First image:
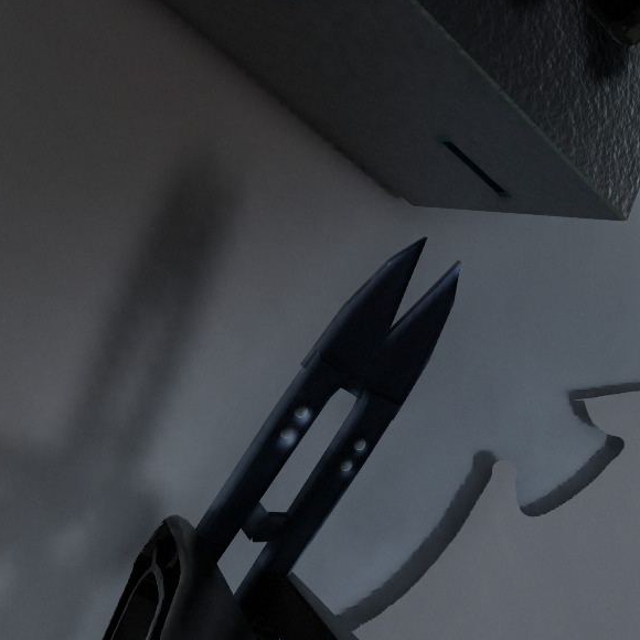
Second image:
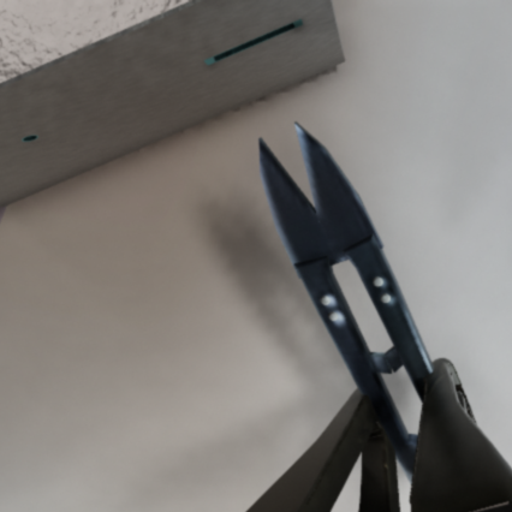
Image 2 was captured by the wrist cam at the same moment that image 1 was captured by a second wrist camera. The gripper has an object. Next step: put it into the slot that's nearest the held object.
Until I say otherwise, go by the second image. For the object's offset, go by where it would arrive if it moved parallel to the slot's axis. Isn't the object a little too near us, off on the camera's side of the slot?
Yes
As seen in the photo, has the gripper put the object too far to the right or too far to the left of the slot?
It has put it too far to the left.
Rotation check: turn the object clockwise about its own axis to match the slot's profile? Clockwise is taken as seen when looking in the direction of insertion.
yes
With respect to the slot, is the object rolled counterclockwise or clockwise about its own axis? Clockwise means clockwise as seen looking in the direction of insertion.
counterclockwise
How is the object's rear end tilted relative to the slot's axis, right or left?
right
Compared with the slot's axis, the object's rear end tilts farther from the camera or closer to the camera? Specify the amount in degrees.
farther, 14 deg
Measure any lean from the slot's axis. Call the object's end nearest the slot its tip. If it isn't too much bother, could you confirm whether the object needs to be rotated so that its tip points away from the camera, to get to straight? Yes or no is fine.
Yes
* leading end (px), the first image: (442,248)
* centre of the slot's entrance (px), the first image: (474,167)
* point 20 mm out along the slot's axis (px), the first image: (438,242)
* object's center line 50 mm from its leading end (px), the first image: (312,447)
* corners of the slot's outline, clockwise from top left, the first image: (441,141), (450,141), (505,192), (496,191)
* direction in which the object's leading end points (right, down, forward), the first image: [0.55, -0.83, 0.11]
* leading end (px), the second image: (277,129)
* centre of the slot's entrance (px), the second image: (253,42)
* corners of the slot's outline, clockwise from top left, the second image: (212,57), (292,22), (294,27), (215,61)
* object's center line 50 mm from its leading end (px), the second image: (362,305)
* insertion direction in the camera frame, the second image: [-0.38, -0.92, -0.10]
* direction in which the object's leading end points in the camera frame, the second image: [-0.39, -0.86, -0.34]
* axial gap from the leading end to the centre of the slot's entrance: 22.6 mm
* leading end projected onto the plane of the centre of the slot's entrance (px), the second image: (238,39)
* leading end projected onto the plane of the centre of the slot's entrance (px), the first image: (484,161)
